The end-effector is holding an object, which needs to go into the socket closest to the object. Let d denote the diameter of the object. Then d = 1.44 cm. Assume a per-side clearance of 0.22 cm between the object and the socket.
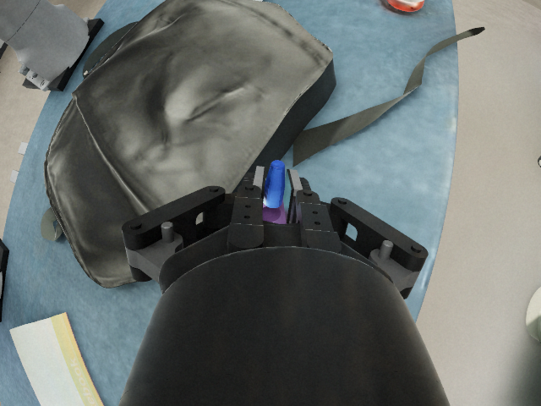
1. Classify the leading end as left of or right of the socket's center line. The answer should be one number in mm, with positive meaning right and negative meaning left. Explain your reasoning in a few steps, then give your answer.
Leading end at (272, 201), socket at (268, 214)
Gap along the axis ≈ 12.7 mm
Pushed straight in, it lands at (275, 214)
Its miss has a component of 6.6 px right
Scale that way ≈ 1.35 px/mm
Offset = 6.6 / 1.35 = 4.9 mm
Answer: 4.9
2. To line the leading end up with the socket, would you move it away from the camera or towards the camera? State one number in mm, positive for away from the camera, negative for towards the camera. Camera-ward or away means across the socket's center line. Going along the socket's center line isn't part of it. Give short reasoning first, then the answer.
Leading end at (272, 201), socket at (268, 214)
Gap along the axis ≈ 12.7 mm
Pushed straight in, it lands at (275, 214)
Its miss has a component of 1.3 px towards the camera
Scale that way ≈ 0.9 px/mm
Offset = 1.3 / 0.9 = 1.4 mm
Answer: 1.4
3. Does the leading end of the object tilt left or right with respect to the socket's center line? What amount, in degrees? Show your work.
Leading end at (272, 201)
30 mm back along its center line: (277, 168)
If it were straight, that would be at (265, 165)
The difference has a component of 11.3 px right
At about 1.56 px/mm, that's 11.3 / 1.56 = 7.2 mm
Its rear end leans asin(7.2 / 30) = 14° that way, so its leading end points left
Answer: 14 degrees left
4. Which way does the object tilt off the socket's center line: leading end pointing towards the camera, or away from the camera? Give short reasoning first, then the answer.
Leading end at (272, 201)
30 mm back along its center line: (277, 168)
If it were straight, that would be at (265, 165)
The difference has a component of 3.6 px towards the camera
At about 0.83 px/mm, that's 3.6 / 0.83 = 4.3 mm
Its rear end leans asin(4.3 / 30) = 8° that way, so its leading end points away from the camera
Answer: away
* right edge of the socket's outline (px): (280, 211)
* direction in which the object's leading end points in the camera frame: [-0.10, 0.69, 0.72]
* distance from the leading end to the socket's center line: 5.1 mm
